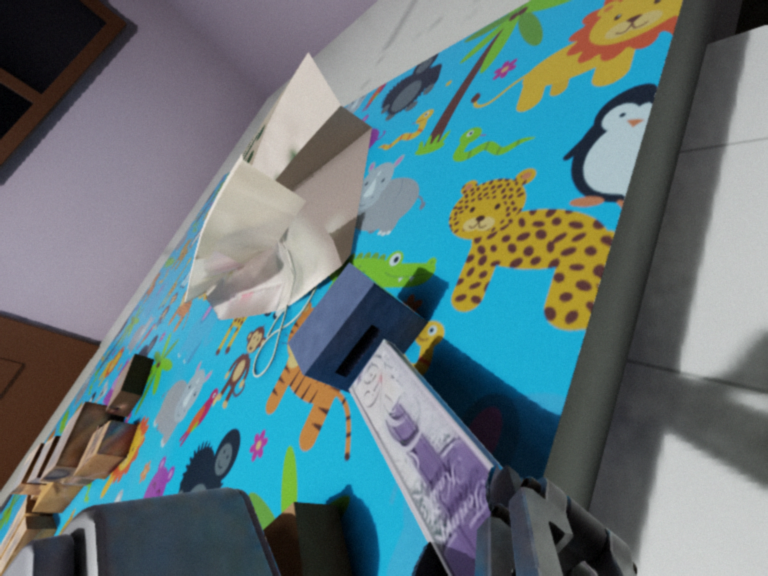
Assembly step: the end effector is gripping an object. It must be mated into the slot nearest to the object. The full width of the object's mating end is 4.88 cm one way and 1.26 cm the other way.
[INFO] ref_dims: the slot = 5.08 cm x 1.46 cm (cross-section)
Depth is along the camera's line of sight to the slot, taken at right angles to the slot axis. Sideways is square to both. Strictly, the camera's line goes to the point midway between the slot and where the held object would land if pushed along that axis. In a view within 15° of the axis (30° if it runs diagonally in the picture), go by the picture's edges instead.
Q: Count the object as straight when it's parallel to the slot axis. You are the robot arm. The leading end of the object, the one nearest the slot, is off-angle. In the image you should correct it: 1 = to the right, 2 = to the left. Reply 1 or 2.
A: 2

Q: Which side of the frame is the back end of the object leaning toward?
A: Left

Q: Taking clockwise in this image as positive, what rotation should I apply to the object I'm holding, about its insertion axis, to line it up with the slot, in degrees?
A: +3°

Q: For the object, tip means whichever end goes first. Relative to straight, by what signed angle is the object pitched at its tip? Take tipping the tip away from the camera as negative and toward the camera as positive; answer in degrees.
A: -5°
